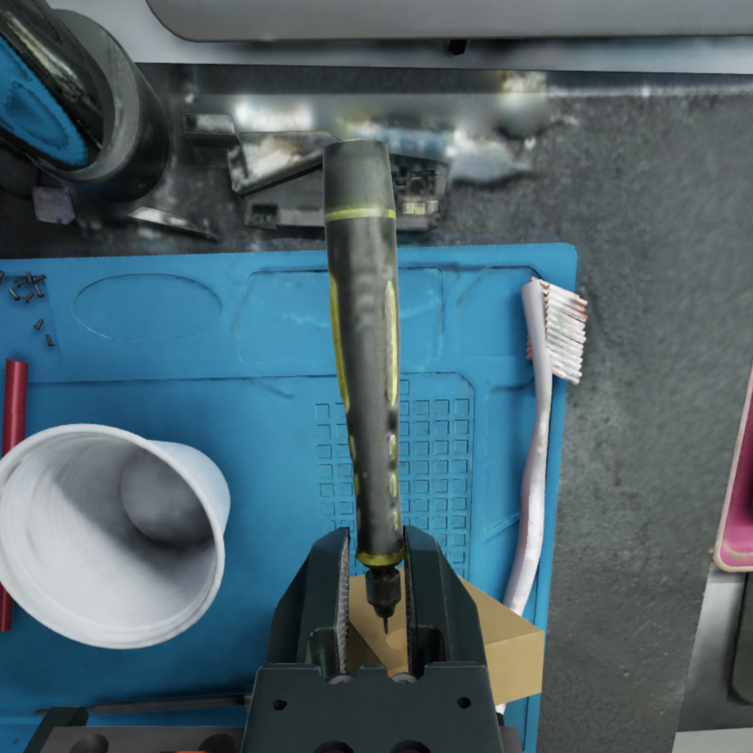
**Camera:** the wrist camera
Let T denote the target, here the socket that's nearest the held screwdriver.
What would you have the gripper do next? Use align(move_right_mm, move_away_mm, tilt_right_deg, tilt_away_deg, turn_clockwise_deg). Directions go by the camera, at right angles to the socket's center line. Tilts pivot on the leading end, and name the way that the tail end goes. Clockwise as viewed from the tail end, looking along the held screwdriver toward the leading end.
align(7.7, 0.3, 0, 6, 0)
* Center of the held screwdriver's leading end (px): [386, 633]
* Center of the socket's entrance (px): [411, 639]
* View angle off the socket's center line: 62 degrees
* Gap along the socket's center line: 2.6 mm
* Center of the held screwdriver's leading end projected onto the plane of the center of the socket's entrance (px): [386, 640]
